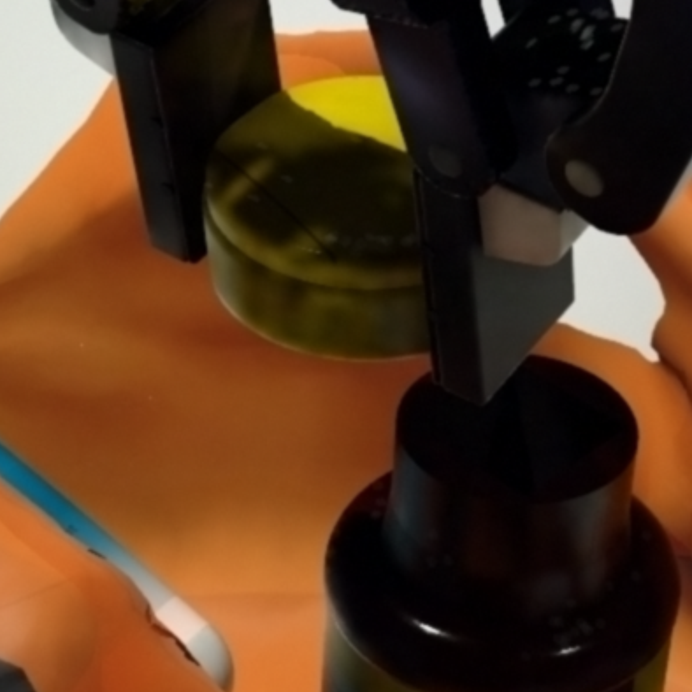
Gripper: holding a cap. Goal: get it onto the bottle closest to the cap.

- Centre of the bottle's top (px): (517, 425)
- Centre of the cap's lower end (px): (369, 258)
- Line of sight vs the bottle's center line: 52°
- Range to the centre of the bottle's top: 36.7 cm
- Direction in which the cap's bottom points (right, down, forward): [-0.05, 0.77, 0.63]
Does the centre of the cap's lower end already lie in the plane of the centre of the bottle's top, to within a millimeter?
No
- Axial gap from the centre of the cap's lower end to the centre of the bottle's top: 30.0 mm
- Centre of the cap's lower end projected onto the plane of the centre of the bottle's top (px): (358, 445)
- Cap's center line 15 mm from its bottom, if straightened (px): (374, 158)
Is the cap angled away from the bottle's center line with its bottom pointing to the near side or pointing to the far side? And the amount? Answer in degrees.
Far side, 3°
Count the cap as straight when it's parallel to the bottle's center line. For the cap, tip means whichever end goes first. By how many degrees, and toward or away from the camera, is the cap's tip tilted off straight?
3 degrees, away from the camera.
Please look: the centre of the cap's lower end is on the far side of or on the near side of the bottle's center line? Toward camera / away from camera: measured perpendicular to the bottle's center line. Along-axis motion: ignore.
Near side
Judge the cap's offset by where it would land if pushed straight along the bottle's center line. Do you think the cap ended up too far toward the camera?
Yes
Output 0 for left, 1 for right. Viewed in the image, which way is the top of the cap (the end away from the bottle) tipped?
0
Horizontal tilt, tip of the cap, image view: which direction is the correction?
Left
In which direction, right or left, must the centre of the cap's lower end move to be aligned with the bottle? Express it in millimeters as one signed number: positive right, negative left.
20.9
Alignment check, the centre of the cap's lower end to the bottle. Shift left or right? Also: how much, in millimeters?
Right, 20.9 mm
